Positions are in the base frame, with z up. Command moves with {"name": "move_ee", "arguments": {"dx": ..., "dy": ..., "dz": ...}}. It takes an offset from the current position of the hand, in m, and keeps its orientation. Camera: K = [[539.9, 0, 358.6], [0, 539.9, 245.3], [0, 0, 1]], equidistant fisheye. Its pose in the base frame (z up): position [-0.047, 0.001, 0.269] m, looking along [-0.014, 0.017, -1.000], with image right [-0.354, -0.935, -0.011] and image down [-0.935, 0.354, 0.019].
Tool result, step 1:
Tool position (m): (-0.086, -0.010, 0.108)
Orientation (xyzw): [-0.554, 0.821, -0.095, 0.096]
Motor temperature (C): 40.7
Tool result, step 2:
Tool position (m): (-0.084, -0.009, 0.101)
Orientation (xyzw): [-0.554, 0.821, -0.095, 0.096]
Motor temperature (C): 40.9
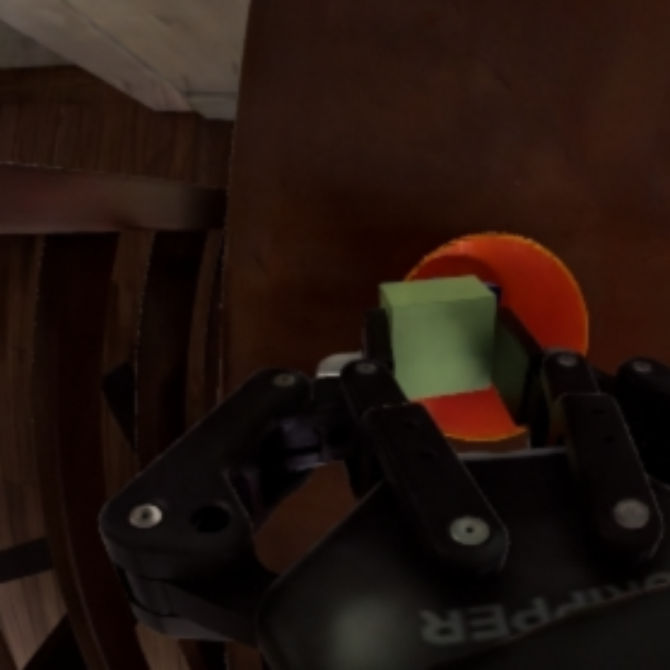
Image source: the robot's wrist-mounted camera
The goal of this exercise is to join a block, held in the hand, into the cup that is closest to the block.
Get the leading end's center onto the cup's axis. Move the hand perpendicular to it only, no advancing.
{"name": "move_ee", "arguments": {"dx": -0.016, "dy": -0.020, "dz": 0.000}}
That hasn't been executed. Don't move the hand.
{"name": "move_ee", "arguments": {"dx": 0.000, "dy": 0.000, "dz": 0.000}}
